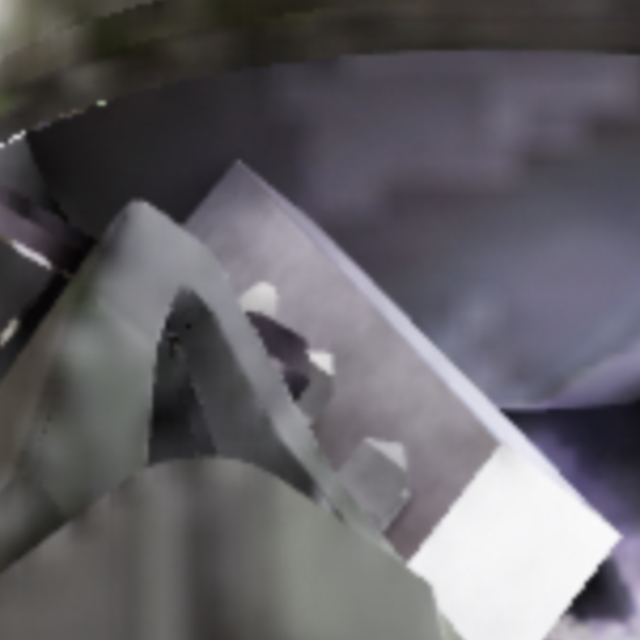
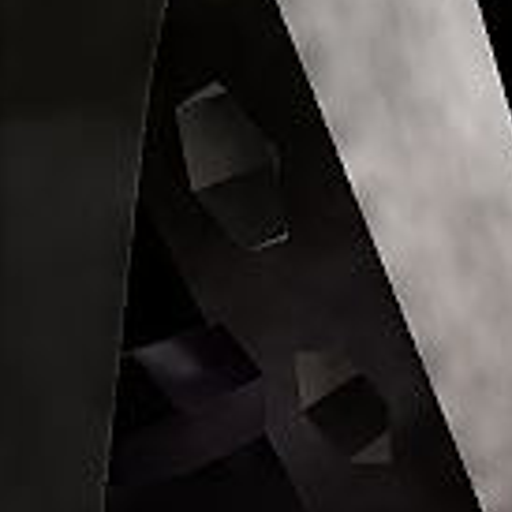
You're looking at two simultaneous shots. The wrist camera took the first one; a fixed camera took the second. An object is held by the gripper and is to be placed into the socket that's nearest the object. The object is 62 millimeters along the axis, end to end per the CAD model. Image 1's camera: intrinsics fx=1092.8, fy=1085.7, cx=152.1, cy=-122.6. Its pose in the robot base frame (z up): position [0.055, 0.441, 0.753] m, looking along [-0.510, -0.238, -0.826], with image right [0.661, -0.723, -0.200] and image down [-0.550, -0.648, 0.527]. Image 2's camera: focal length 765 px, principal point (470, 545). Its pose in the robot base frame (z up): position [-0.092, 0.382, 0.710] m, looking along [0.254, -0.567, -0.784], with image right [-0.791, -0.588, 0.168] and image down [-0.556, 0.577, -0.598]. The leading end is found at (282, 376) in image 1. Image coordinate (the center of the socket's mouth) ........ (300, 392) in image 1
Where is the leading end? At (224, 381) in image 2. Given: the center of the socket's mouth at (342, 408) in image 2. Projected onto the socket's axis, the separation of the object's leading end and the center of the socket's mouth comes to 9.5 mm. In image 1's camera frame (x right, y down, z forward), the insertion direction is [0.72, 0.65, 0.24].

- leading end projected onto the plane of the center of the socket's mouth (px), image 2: (298, 338)
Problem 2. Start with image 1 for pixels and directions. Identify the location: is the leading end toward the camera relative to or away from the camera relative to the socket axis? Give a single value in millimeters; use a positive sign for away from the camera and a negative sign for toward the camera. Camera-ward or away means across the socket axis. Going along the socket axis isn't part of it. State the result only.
-8.0
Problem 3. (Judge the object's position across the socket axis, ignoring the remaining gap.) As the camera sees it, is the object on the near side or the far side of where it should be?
the near side
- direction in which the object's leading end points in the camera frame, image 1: [0.74, 0.57, 0.35]
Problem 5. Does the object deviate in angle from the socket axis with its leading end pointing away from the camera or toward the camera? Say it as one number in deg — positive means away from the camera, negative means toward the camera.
5
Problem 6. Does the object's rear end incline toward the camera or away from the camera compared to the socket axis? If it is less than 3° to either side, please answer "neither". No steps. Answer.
toward
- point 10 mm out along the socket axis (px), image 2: (270, 458)
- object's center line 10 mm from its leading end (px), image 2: (131, 423)
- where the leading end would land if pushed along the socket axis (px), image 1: (329, 412)
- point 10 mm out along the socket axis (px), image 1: (253, 355)
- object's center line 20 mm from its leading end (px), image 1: (176, 314)
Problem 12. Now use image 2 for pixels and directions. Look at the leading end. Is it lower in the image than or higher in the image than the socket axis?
higher
